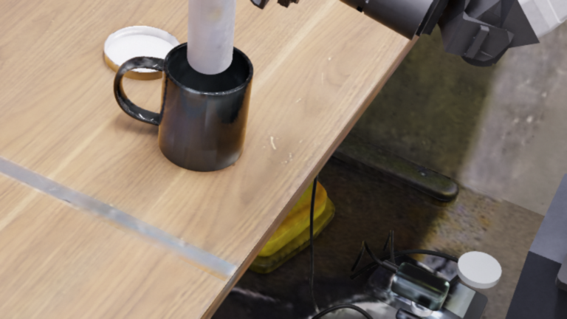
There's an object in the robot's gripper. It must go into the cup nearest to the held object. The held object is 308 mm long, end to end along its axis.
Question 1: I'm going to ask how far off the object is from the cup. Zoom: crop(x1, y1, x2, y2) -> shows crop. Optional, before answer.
crop(110, 0, 250, 140)
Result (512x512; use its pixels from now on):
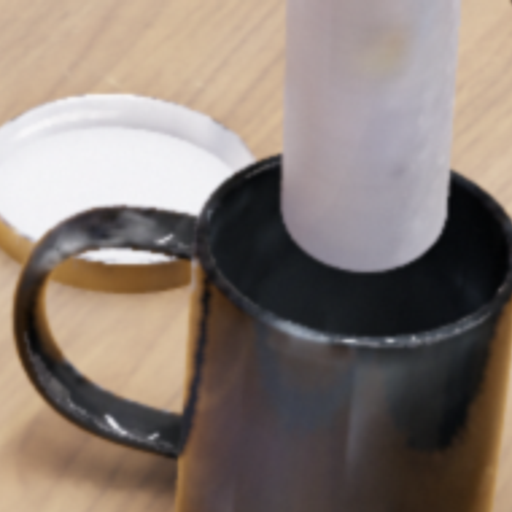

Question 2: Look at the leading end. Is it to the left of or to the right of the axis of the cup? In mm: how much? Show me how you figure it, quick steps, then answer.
Leading end at [364, 209], cup at [360, 240]
Gap along the axis ≈ 10.8 mm
Pushed straight in, it lands at [361, 240]
Its miss has a component of 0.6 px right
Scale that way ≈ 3.62 px/mm
Offset = 0.6 / 3.62 = 0.2 mm
=> right, 0.2 mm

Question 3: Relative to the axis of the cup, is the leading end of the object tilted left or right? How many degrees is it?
right, 2°

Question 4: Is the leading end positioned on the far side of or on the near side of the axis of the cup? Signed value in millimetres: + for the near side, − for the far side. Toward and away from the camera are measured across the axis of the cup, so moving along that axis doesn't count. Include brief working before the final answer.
Leading end at [364, 209], cup at [360, 240]
Gap along the axis ≈ 10.8 mm
Pushed straight in, it lands at [361, 240]
Its miss has a component of 0.2 px to the far side
Scale that way ≈ 2.17 px/mm
Offset = 0.2 / 2.17 = 0.1 mm
=> -0.1

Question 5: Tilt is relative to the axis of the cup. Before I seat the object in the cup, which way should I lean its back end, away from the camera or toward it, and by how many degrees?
Away from the camera, by 14 degrees.
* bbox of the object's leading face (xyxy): [281, 145, 446, 273]
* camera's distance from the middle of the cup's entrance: 127.7 cm
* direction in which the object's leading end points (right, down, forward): [-0.08, 0.57, 0.82]
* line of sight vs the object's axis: 40°
